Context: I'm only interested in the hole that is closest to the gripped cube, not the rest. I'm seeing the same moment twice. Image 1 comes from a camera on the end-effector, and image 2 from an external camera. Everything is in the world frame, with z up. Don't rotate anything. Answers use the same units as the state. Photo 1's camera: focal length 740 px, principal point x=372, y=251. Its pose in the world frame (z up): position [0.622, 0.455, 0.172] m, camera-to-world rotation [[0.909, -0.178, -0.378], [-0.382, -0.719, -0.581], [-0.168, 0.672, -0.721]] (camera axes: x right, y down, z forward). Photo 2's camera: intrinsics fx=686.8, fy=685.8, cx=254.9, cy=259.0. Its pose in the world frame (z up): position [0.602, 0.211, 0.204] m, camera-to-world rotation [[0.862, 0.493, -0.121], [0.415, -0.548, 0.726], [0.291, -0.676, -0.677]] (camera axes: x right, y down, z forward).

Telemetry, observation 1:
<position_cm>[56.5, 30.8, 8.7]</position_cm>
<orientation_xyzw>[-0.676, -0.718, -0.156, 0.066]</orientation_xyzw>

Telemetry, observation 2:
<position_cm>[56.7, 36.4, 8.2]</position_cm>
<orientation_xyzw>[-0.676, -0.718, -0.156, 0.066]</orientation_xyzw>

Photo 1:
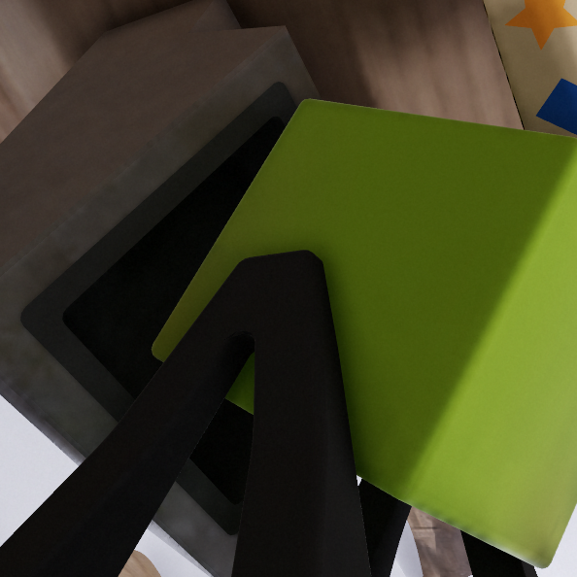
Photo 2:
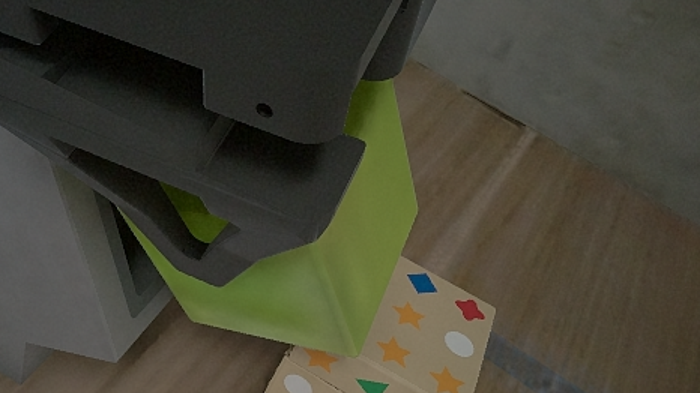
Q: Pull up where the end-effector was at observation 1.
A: [56.5, 30.8, 8.7]

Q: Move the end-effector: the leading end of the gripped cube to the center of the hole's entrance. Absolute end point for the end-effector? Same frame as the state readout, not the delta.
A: [55.5, 36.4, 8.8]
